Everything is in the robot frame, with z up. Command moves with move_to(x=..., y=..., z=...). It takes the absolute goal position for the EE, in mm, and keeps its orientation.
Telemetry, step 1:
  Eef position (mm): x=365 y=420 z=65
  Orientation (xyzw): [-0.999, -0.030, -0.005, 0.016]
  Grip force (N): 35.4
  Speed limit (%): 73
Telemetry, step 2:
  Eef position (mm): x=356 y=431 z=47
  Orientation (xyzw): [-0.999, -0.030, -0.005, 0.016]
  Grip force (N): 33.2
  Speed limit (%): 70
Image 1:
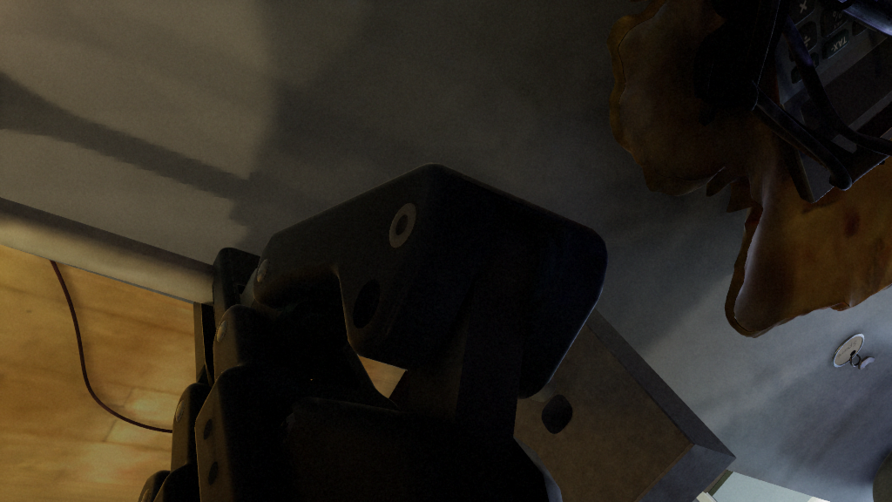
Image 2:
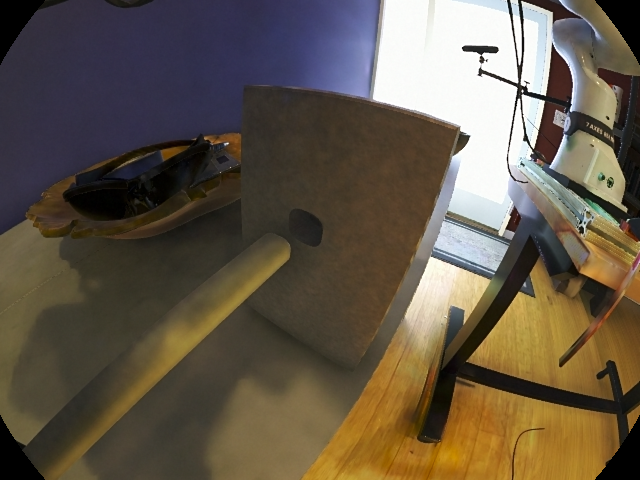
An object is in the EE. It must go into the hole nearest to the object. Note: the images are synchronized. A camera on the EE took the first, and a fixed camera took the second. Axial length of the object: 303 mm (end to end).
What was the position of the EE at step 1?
x=365 y=420 z=65
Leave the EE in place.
move_to(x=356, y=431, z=47)
